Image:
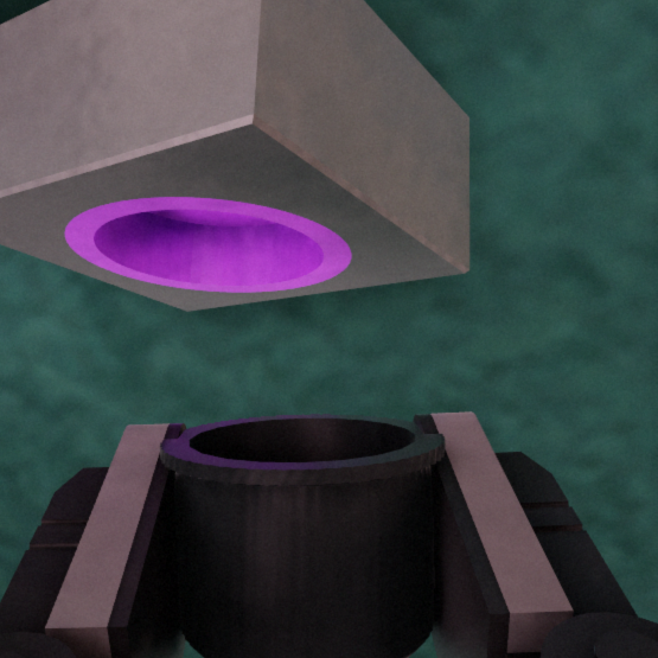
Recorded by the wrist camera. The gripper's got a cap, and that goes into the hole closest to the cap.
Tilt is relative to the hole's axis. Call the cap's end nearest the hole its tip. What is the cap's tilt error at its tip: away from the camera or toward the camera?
The tip is off by 17° toward the camera.

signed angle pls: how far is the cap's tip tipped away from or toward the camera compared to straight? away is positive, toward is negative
-17°

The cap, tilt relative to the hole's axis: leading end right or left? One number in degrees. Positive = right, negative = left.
-5

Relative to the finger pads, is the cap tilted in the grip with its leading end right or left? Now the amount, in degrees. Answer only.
right, 1°

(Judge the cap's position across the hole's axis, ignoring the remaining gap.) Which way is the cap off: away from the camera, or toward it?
toward

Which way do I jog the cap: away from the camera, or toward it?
away

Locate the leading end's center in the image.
(301, 437)

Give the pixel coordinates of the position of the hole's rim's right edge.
(323, 260)

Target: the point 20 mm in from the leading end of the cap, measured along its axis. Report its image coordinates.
(306, 610)

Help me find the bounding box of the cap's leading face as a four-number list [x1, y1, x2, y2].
[160, 414, 444, 469]

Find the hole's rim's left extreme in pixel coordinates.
(95, 245)

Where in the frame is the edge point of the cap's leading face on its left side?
(160, 442)

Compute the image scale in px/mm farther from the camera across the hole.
2.2

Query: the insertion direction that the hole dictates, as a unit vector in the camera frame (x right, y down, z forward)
[0.05, -0.97, 0.23]

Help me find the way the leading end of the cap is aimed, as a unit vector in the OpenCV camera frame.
[-0.03, -1.00, -0.06]

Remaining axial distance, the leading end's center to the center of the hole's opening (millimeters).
27.7 mm

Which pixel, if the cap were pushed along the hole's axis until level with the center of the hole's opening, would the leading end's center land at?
(312, 206)
